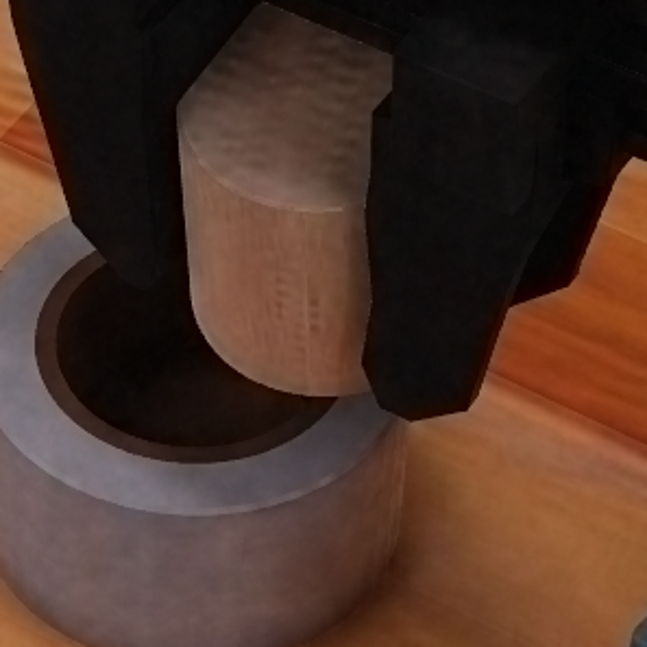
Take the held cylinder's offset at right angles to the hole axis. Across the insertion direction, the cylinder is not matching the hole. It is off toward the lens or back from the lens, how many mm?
Toward the lens, 7.6 mm.
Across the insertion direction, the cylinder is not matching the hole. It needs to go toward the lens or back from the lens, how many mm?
Back from the lens, 7.6 mm.
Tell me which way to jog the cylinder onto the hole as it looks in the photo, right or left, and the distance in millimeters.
Left, 13.9 millimeters
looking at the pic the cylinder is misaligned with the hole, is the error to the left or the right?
to the right
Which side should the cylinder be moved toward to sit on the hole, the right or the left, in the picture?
left
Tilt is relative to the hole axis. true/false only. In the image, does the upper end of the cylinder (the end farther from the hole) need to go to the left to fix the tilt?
false
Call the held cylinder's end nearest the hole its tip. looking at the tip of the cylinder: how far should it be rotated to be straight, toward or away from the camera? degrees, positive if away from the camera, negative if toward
-5.8°
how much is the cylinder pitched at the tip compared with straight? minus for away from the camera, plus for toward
-5.8°
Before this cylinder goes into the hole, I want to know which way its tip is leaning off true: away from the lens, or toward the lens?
Away from the lens
